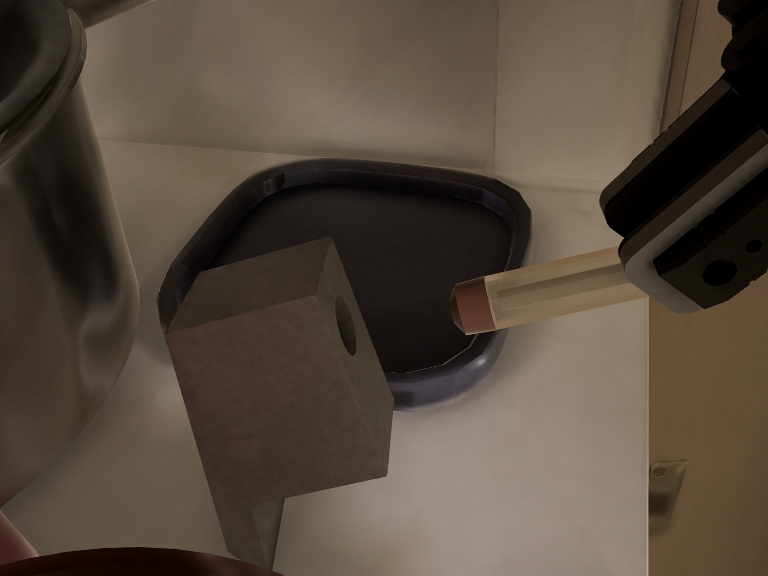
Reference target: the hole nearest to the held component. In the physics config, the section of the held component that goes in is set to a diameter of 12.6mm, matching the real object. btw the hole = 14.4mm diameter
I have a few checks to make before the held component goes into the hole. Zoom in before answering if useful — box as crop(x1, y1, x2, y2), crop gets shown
crop(300, 110, 660, 470)
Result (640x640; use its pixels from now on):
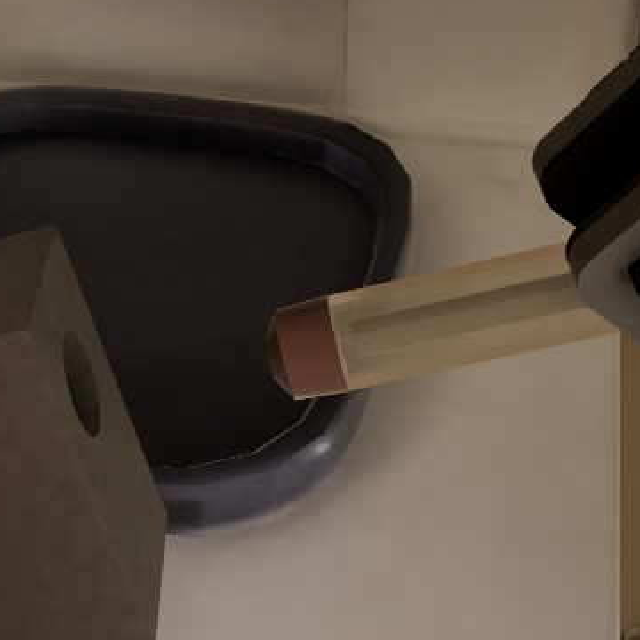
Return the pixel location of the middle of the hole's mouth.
(81, 383)
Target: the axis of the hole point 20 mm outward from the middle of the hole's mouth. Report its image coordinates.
(226, 346)
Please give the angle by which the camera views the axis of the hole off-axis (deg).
75°
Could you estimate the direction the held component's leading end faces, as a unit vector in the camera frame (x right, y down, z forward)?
[-0.96, 0.22, 0.17]
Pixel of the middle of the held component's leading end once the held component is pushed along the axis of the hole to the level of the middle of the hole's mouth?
(89, 403)
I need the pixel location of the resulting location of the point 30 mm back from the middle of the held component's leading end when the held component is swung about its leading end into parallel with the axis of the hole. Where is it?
(500, 300)
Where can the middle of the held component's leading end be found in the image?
(270, 358)
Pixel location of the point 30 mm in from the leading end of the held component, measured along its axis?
(501, 306)
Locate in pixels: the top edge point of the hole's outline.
(68, 329)
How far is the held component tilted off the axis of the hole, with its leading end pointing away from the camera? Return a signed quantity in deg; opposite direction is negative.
-2
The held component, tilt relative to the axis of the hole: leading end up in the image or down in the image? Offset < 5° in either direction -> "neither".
neither
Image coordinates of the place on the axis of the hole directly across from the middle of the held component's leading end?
(264, 337)
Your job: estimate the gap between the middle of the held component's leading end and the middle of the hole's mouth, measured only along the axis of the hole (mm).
25.0 mm
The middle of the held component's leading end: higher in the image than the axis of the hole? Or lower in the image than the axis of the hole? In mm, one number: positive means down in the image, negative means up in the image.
2.8
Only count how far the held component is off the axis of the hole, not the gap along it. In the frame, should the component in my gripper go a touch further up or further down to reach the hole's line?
up
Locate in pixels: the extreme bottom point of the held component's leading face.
(279, 397)
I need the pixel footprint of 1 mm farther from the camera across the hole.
1.9
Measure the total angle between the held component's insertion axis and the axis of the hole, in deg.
2°
